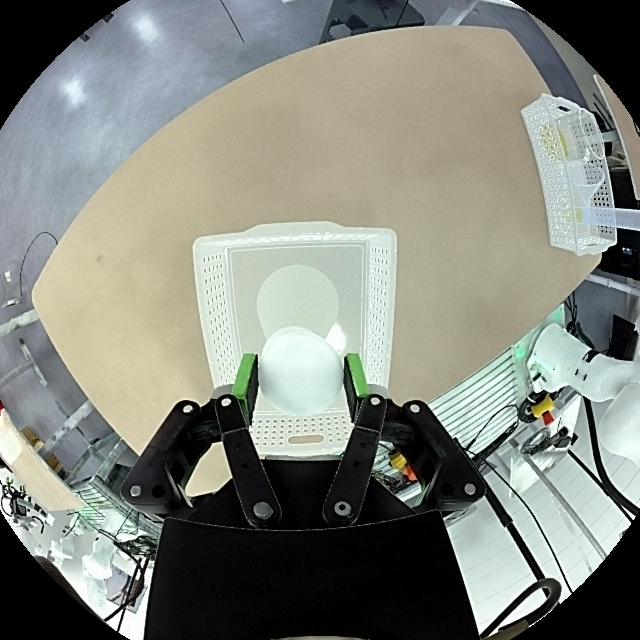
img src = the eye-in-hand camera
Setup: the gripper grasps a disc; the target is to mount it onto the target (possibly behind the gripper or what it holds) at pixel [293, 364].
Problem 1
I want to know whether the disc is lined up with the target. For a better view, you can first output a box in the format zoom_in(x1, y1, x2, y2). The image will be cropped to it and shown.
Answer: zoom_in(230, 290, 400, 460)
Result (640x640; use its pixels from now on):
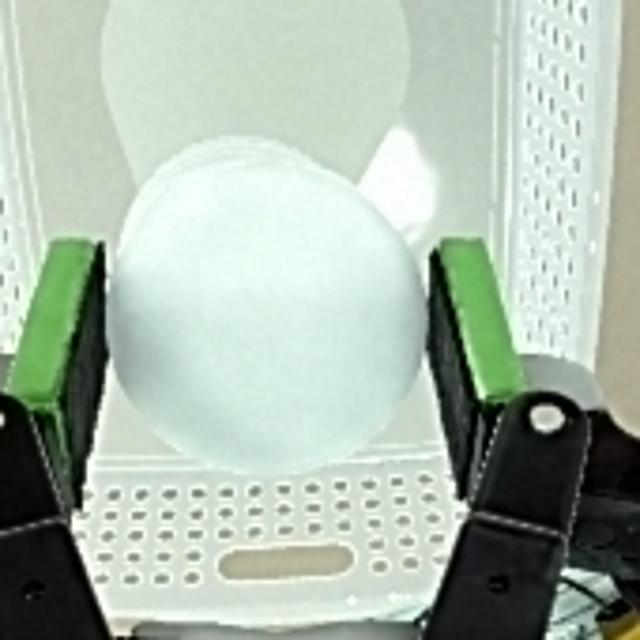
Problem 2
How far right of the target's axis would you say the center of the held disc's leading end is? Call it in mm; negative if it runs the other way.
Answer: +5
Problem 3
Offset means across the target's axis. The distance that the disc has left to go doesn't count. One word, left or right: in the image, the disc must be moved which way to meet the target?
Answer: left
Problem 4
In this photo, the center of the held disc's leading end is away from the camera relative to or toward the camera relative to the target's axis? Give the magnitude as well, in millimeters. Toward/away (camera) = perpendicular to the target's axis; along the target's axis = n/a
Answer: 0 mm
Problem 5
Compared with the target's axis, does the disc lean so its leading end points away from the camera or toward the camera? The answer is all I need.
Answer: Away
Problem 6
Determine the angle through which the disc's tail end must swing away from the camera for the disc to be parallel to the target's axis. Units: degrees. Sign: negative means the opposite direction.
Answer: +17
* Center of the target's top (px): (239, 279)
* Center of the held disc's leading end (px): (266, 309)
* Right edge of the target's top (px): (365, 283)
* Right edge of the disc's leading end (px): (418, 314)
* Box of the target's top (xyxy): [116, 163, 363, 383]
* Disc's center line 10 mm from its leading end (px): (266, 322)
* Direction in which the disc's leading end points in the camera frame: [-0.07, 0.00, 1.00]
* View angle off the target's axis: 28 deg
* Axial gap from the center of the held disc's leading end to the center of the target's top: 10 mm
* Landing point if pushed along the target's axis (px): (267, 282)
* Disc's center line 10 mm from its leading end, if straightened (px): (266, 339)
